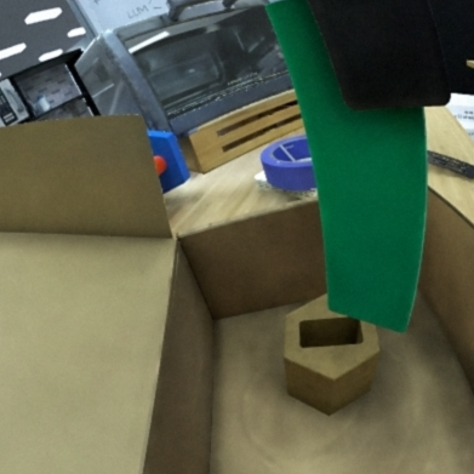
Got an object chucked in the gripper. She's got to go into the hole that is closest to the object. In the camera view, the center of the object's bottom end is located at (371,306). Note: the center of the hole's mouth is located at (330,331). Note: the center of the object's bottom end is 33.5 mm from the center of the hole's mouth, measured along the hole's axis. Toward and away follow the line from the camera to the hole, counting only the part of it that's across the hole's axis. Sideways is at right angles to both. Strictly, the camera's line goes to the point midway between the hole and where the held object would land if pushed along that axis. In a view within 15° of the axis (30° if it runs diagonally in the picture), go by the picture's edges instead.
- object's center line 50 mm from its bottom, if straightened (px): (372,158)
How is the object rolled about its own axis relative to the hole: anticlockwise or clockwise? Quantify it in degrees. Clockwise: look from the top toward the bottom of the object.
clockwise, 28°
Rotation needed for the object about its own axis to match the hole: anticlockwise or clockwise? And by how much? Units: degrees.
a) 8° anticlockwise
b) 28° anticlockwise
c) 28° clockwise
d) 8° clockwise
b
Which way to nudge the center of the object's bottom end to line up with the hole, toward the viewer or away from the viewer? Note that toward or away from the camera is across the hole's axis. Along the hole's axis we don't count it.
away
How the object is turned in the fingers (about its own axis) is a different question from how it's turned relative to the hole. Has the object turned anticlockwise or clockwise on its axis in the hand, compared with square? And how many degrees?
clockwise, 15°
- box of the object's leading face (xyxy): [325, 281, 414, 335]
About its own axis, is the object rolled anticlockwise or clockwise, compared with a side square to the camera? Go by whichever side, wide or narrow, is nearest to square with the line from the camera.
clockwise
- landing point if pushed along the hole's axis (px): (362,363)
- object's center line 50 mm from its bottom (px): (371,158)
